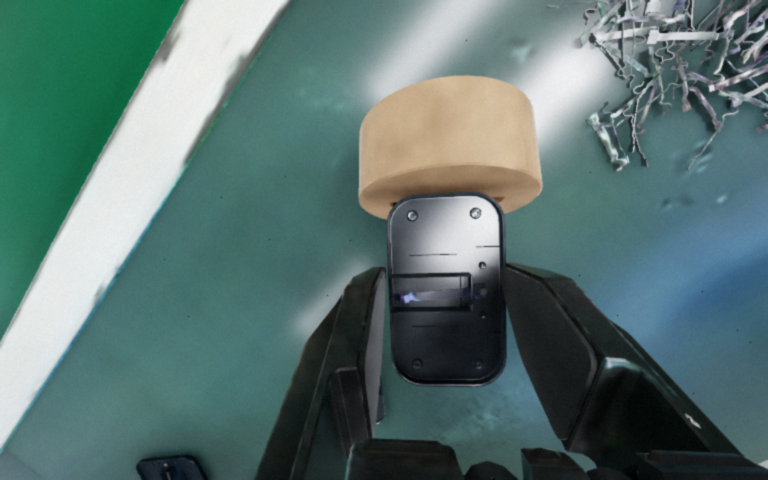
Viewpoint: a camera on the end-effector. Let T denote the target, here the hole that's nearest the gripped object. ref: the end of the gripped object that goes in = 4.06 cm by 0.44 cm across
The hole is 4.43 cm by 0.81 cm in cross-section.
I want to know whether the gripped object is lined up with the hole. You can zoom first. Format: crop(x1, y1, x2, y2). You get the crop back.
crop(250, 70, 630, 450)
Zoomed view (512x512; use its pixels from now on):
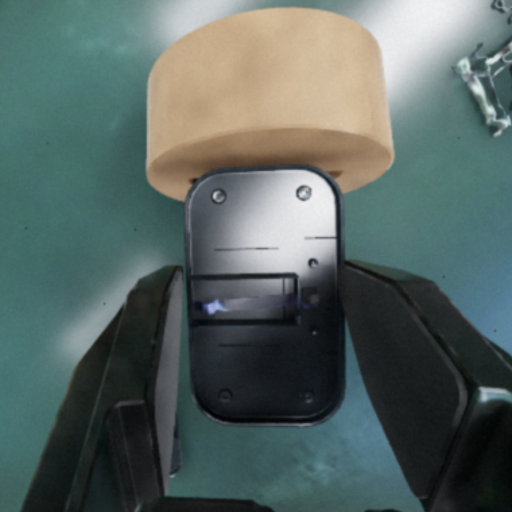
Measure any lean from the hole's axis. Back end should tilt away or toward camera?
toward
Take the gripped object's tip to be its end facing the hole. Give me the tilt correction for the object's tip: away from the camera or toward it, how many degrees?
Away from the camera, 16°
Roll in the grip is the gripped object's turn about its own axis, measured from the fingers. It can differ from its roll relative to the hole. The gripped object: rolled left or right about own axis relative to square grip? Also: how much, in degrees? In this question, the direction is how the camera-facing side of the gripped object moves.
0°
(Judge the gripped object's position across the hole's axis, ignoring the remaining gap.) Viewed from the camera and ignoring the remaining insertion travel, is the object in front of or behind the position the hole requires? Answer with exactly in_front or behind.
in_front
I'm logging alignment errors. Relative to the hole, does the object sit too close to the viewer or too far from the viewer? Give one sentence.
It sits too close to the viewer.
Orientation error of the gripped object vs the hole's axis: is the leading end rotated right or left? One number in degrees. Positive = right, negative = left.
1
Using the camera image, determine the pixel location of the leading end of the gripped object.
(260, 166)
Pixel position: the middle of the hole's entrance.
(262, 179)
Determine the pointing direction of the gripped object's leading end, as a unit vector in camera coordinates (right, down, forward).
[-0.04, -1.00, -0.08]
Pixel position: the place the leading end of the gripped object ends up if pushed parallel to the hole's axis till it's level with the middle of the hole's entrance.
(260, 159)
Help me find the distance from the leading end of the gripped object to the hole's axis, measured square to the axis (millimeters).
16
